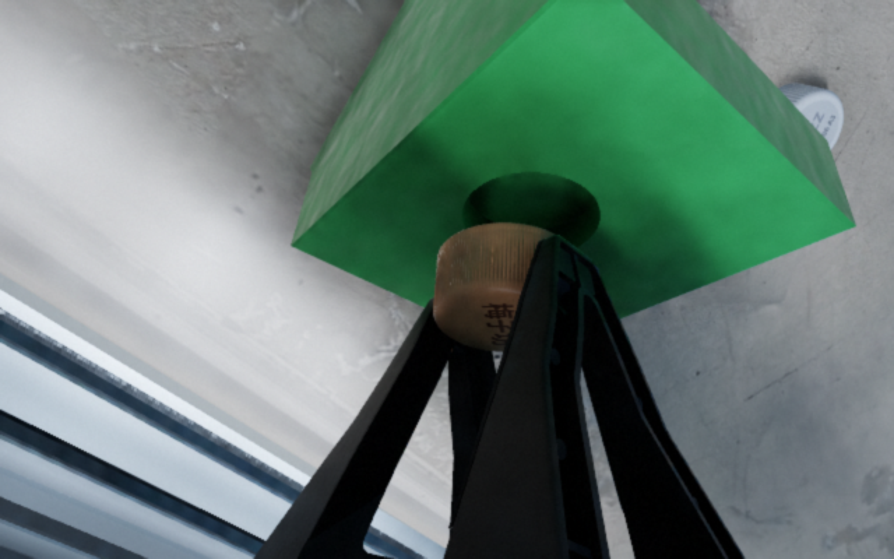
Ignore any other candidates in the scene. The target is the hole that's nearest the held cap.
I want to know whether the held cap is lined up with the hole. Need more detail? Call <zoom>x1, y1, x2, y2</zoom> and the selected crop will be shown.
<zoom>360, 70, 650, 360</zoom>
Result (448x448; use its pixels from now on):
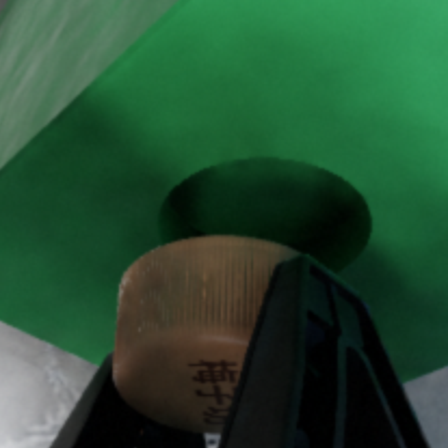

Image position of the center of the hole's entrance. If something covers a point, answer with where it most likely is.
(262, 230)

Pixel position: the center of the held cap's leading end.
(225, 297)

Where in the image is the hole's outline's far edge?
(258, 289)

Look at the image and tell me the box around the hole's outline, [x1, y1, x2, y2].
[157, 157, 371, 290]

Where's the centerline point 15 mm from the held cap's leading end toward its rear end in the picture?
(222, 392)

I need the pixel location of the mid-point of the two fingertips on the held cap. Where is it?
(222, 329)

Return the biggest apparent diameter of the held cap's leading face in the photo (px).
215 px

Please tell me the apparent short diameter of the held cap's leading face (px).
115 px

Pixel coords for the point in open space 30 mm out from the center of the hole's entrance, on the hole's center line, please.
(257, 403)

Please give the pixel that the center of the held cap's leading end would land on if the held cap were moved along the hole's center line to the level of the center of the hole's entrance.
(230, 213)

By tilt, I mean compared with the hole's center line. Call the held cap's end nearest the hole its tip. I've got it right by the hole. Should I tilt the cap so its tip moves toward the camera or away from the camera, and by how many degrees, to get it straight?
Tip away from the camera, 2°

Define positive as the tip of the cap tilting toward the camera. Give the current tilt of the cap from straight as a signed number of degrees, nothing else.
2

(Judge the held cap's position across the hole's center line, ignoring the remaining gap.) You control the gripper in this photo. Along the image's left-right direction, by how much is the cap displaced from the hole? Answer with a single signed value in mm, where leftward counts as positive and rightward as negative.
+5.0 mm

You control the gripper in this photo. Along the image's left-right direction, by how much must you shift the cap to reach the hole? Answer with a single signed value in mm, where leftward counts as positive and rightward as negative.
-5.0 mm

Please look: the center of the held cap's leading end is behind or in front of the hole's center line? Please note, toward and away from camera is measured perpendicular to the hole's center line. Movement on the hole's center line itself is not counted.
In front

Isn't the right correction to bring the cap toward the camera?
No

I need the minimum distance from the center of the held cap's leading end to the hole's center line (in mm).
6.3 mm
